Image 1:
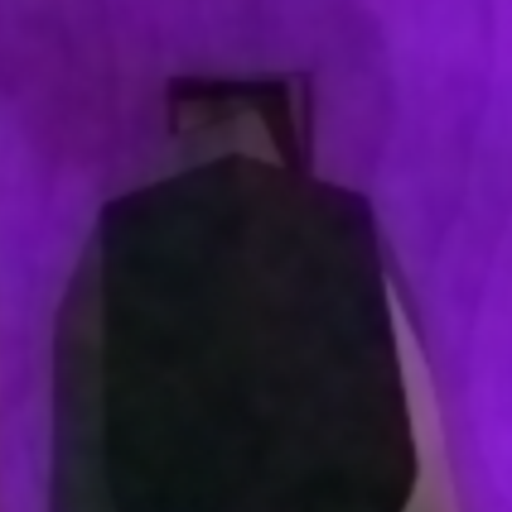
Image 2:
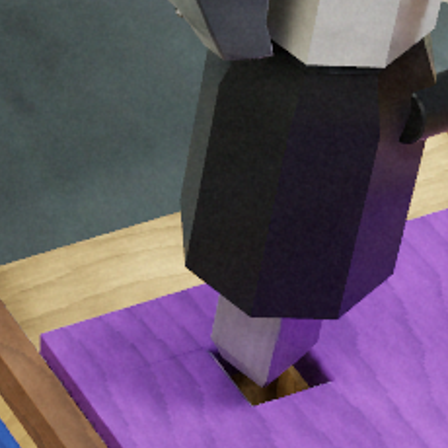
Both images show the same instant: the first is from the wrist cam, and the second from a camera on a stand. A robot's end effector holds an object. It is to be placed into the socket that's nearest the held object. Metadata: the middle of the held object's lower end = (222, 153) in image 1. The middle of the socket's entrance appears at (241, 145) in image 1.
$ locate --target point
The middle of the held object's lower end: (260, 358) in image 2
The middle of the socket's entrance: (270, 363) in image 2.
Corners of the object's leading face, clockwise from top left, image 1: (160, 133), (248, 98), (284, 174), (198, 207)
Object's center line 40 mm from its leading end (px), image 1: (247, 429)
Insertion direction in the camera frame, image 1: [-0.04, -0.43, 0.90]
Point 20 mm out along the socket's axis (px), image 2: (277, 243)
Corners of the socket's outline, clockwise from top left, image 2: (209, 348), (289, 323), (332, 377), (251, 403)
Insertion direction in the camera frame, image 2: [-0.02, 0.76, 0.65]
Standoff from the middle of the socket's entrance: 1.6 mm
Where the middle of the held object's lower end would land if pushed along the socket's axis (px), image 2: (259, 367)
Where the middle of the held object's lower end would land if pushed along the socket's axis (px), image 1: (222, 148)
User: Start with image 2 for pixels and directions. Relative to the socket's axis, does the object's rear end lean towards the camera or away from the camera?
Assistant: Towards
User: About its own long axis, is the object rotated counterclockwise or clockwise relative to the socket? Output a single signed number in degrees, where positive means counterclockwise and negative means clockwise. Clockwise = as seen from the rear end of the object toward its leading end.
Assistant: +22
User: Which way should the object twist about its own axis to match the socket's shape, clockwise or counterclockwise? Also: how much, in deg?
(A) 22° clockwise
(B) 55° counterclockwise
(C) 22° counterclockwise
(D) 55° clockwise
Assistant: A
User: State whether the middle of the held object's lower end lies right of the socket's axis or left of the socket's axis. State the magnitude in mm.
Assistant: Left, 1.4 mm
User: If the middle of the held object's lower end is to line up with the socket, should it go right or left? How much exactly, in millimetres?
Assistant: Right, 1.4 mm
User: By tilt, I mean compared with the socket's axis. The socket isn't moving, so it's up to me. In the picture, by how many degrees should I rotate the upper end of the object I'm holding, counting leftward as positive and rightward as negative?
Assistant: 6°
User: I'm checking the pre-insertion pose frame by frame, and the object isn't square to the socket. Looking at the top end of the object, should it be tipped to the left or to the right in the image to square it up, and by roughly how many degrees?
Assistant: To the left, about 6°
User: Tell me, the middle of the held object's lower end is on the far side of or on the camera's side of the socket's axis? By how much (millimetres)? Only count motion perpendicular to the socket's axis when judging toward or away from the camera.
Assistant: Camera's side, 1.0 mm
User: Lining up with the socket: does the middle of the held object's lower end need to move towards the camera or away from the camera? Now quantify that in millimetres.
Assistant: Away, 1.0 mm
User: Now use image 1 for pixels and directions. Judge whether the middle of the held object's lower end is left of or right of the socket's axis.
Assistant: Left
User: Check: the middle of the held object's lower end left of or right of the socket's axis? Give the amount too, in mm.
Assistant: Left, 1.7 mm
